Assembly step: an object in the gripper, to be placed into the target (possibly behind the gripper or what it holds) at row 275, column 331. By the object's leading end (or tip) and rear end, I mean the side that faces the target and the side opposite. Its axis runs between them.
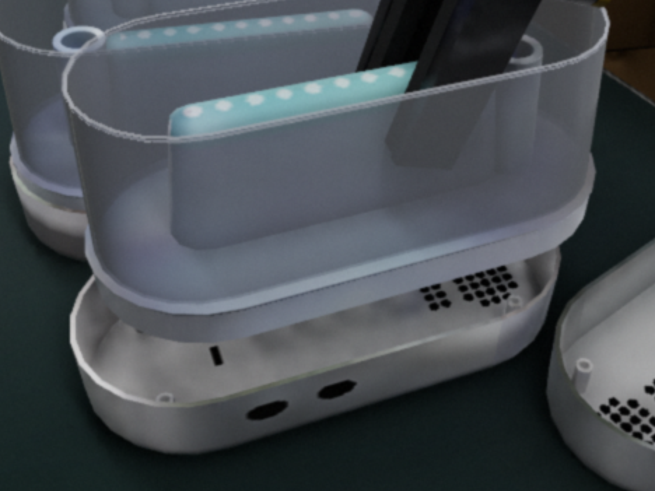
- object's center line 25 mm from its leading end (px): [356, 166]
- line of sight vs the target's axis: 44 deg
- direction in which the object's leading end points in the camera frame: [-0.06, 0.78, 0.63]
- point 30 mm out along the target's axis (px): [331, 214]
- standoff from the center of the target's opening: 23.6 mm
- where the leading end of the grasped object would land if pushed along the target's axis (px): [355, 268]

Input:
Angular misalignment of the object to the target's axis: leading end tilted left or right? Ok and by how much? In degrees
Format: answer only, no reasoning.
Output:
1 deg right

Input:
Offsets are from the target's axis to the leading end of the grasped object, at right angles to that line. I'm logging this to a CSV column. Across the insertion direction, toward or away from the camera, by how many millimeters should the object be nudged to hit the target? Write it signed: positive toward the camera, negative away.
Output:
3.2

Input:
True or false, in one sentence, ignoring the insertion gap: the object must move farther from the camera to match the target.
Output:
False, it must not move farther from the camera.
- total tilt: 1 deg
